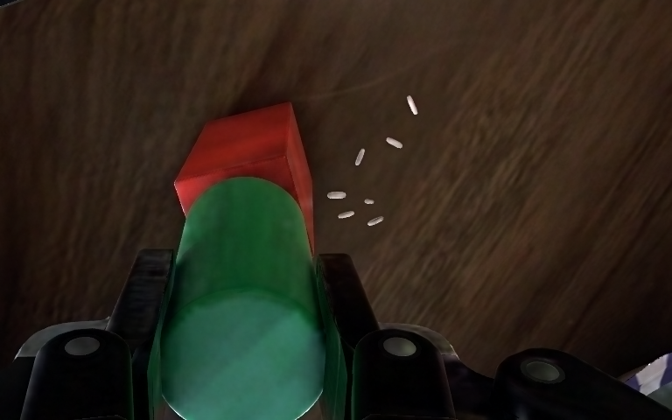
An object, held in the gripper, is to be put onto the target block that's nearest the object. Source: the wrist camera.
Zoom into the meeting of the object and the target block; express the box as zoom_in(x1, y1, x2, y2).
zoom_in(90, 70, 400, 380)
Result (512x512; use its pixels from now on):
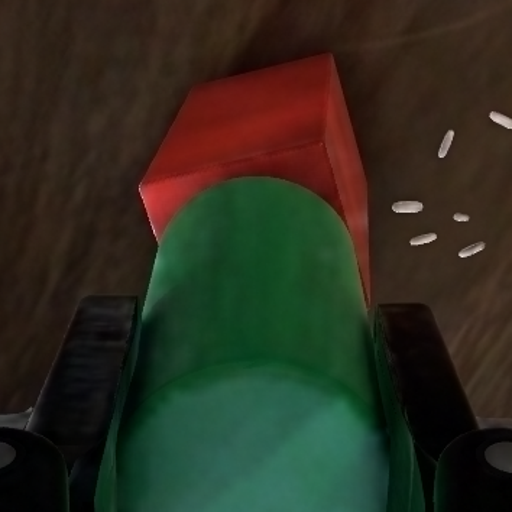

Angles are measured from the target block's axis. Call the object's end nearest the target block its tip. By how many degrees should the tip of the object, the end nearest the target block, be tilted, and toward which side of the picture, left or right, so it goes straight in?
4.1° to the right

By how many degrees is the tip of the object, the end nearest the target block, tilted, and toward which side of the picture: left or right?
4.1° to the left

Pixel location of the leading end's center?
(257, 266)

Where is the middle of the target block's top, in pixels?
(257, 250)

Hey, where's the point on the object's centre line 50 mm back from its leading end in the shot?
(255, 447)

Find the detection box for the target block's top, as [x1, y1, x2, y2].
[135, 139, 372, 353]

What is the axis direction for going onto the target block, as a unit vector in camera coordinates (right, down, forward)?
[-0.04, -0.36, 0.93]

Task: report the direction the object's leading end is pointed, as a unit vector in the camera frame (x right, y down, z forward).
[-0.12, -0.36, 0.93]

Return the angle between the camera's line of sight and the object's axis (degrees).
22.8°

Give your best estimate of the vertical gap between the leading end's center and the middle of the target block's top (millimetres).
5.8 mm

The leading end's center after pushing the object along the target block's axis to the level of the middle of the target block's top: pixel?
(260, 251)

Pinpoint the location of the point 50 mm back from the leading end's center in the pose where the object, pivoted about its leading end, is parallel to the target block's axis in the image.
(220, 448)

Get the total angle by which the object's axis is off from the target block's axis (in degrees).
4.3°
